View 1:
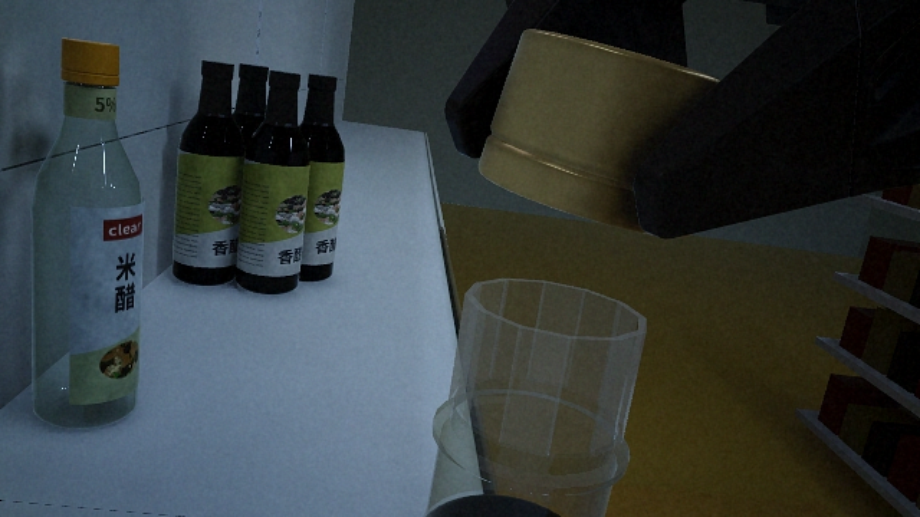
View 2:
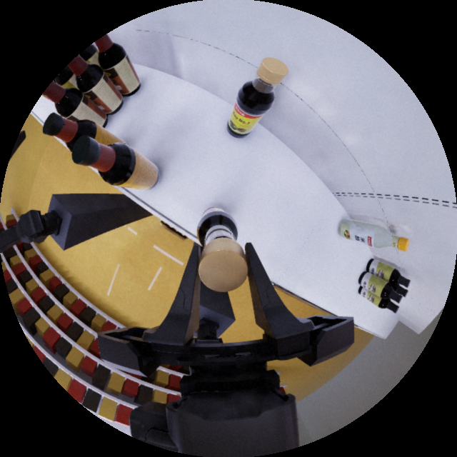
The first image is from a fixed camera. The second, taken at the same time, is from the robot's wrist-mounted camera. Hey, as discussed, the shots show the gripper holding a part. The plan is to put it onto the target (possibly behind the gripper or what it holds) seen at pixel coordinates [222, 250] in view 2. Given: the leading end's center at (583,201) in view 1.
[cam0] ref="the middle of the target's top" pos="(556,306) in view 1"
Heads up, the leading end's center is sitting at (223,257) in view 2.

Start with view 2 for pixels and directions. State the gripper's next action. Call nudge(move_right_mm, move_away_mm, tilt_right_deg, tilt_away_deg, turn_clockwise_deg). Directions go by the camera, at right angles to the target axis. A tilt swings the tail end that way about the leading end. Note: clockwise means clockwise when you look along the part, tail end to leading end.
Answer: nudge(1.6, 0.3, 6, -4, 0)
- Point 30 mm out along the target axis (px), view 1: (587,136)
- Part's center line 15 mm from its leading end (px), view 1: (612,114)
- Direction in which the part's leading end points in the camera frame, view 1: [-0.27, 0.93, 0.25]
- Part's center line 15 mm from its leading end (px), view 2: (223,266)
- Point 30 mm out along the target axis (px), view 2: (226,262)
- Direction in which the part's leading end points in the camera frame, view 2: [-0.06, -0.28, 0.96]
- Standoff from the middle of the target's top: 19.3 mm
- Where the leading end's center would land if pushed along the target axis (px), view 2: (220,250)
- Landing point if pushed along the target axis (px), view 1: (563,309)
